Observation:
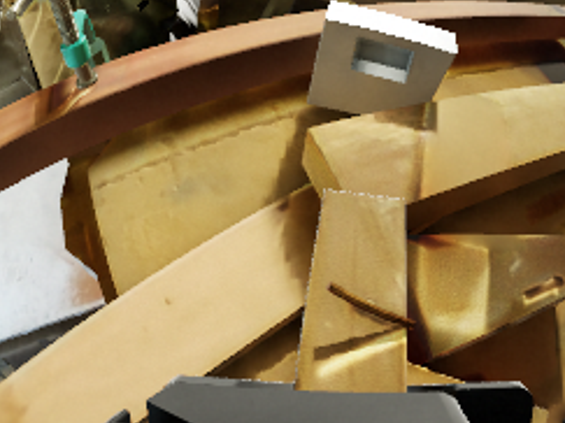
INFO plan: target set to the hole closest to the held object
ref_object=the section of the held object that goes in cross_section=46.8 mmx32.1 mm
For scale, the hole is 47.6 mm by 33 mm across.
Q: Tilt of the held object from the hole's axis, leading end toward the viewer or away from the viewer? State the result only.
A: Away

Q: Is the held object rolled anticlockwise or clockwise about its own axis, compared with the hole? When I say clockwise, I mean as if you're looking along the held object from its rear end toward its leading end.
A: Anticlockwise

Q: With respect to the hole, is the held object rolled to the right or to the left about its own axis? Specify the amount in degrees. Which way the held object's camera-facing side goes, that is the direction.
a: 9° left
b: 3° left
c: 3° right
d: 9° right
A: a

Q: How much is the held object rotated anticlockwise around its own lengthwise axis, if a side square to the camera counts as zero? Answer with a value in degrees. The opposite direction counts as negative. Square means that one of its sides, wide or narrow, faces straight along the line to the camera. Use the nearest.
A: -2

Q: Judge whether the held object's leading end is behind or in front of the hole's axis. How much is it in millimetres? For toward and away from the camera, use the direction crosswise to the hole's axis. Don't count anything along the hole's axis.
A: Can't tell exactly from this view: probably between 7.0 mm in front and 3.0 mm behind. I'd look again from closer, or from another side.

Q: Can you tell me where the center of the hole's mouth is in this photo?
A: (382, 60)

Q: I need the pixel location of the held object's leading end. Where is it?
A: (364, 213)

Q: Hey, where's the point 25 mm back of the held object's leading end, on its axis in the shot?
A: (361, 248)

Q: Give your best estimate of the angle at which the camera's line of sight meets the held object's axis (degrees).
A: 45°

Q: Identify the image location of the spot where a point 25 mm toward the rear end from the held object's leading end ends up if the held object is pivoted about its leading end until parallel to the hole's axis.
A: (360, 253)

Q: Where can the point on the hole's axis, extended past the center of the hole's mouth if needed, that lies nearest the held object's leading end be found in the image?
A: (364, 214)
